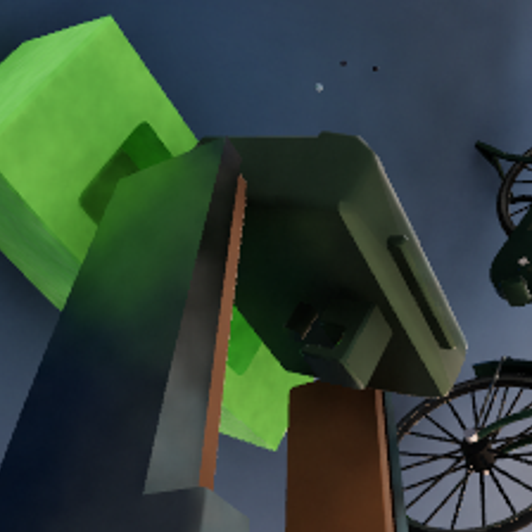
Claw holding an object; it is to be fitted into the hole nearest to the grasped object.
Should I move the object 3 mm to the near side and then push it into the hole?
Not yet. Twist the object 3.5° counterclockwise, as seen from its rear end. Then make that move, and slide it straight in.
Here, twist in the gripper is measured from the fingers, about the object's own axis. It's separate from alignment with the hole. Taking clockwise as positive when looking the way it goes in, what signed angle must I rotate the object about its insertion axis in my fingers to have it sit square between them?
-1.7°
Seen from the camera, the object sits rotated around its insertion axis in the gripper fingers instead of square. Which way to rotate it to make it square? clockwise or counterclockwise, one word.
counterclockwise
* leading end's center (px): (246, 263)
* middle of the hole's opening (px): (194, 259)
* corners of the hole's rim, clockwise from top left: (144, 117), (286, 301), (241, 378), (74, 200)
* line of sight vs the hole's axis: 42.0°
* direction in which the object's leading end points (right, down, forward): [-0.79, 0.08, 0.61]
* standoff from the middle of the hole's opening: 9 mm
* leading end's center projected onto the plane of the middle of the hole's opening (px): (208, 259)
